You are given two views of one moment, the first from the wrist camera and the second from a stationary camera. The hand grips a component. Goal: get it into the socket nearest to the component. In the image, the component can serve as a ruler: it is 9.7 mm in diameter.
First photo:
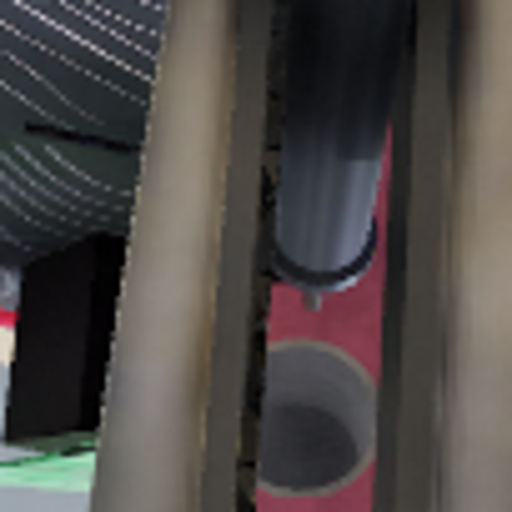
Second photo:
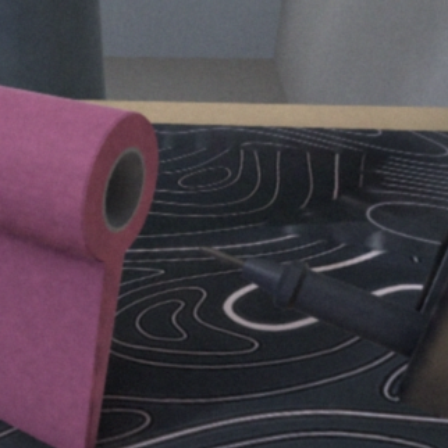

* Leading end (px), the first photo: [311, 309]
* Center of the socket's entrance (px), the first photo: [299, 418]
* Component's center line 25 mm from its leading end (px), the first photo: [323, 211]
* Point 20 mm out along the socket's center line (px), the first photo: [302, 384]
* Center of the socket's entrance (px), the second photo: [125, 190]
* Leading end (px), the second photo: [197, 246]
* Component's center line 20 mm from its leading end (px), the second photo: [295, 286]
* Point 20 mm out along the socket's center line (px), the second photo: [219, 215]
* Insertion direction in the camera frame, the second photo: [-0.88, -0.30, 0.38]
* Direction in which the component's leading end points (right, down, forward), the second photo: [-0.87, -0.39, 0.30]
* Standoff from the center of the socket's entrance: 16.3 mm
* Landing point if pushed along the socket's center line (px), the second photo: [125, 225]
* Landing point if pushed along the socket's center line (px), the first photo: [308, 343]
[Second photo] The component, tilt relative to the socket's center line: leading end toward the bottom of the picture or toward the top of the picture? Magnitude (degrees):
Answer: 5.9 deg up
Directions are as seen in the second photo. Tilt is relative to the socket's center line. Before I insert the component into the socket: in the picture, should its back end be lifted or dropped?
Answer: Lifted
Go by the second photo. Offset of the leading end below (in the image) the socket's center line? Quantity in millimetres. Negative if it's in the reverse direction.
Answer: +6.8
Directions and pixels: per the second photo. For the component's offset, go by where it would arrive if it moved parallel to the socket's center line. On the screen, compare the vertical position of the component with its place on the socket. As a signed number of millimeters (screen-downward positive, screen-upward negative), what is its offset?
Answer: +6.8 mm
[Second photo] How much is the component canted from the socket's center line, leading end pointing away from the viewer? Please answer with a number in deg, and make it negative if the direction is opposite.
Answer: -3.5
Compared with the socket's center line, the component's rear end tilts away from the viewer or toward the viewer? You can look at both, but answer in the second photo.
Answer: Away
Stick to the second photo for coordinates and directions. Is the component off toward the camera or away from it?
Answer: away
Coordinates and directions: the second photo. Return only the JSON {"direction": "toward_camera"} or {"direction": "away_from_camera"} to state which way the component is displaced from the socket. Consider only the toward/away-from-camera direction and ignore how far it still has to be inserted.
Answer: {"direction": "away_from_camera"}
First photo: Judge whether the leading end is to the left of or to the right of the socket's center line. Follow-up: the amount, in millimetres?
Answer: 0.8 mm right
